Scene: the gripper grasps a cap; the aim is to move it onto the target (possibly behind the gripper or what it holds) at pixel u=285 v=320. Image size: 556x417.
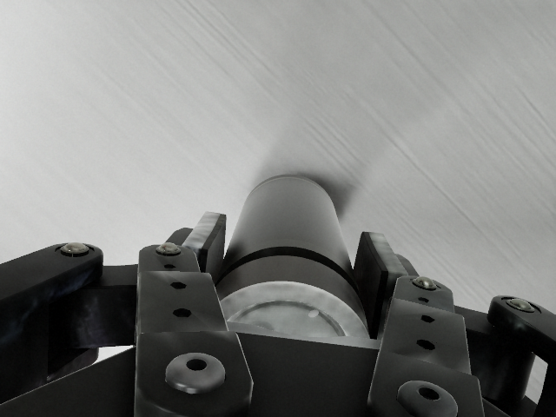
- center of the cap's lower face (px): (284, 328)
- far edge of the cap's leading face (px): (282, 393)
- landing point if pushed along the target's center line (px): (284, 322)
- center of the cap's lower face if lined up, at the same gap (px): (285, 326)
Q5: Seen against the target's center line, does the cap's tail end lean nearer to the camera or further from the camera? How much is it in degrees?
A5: further, 6°
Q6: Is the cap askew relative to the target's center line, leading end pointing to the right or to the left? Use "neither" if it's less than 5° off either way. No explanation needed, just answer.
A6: neither
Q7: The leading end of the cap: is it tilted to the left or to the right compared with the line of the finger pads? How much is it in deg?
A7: Hard to tell from this view: somewhere between 10° left and 26° right. I'd look again from closer, or from another side.
